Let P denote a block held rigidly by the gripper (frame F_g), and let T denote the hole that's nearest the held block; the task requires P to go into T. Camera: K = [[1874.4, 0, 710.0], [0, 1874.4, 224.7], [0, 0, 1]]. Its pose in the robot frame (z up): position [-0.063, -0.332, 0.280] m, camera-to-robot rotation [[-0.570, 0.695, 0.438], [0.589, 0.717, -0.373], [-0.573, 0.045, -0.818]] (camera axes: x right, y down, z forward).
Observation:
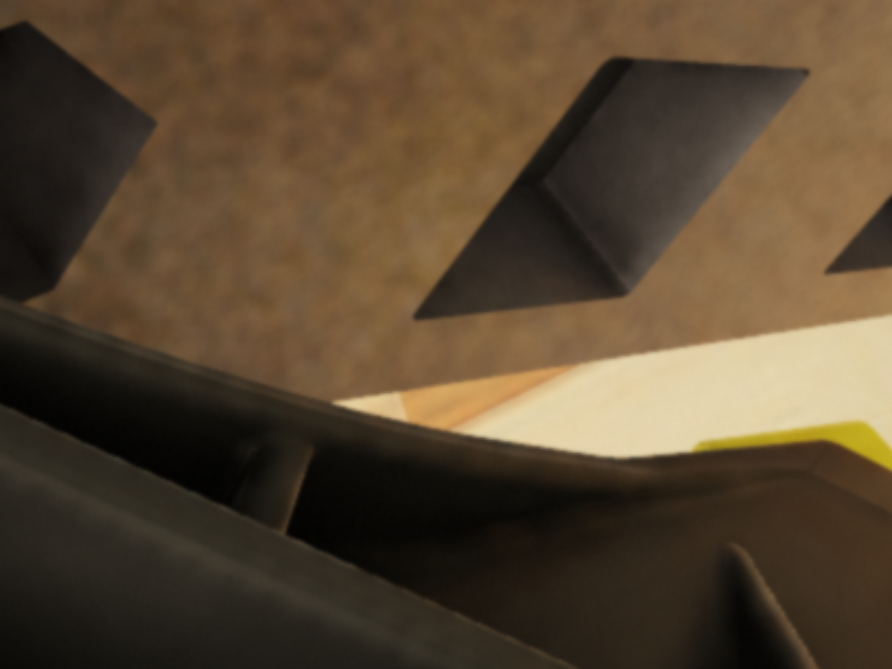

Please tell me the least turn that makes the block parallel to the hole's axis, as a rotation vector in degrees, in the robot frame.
[-6, 0, -5]
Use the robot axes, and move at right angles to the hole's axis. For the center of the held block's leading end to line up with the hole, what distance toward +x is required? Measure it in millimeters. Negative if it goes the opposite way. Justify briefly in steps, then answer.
Move to the right ≈ 13.7 mm, along [-0.85, 0.00, -0.53]
Move further from the camera ≈ -12.9 mm, along [0.53, 0.00, -0.85]
x: 13.7 × -0.85 + -12.9 × 0.53 = -18.5 mm
Answer: -18.5
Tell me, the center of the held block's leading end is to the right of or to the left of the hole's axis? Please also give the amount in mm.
left, 13.7 mm
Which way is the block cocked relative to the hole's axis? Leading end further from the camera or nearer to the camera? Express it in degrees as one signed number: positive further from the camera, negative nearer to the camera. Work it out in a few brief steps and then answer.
If it were straight, the block would be seen about 75° from end-on
It's seen about 67° from end-on
Its back end leans 75 - 67 = 8° nearer to the camera, so its leading end points further from the camera
Answer: 8
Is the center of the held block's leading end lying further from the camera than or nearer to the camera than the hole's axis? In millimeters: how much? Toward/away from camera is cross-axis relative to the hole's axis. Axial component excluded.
further, 12.9 mm
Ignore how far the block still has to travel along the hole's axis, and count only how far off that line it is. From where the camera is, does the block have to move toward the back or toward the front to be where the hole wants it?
front
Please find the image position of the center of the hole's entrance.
(618, 190)
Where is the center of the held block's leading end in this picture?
(705, 525)
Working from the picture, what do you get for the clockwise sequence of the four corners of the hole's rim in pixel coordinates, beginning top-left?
(607, 56), (814, 69), (627, 297), (407, 321)
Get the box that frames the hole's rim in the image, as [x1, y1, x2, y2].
[407, 56, 814, 321]
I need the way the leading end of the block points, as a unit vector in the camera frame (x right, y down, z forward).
[-0.57, -0.66, 0.49]
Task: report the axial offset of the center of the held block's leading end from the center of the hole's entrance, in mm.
29.2 mm
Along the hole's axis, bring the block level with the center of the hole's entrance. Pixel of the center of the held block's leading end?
(544, 311)
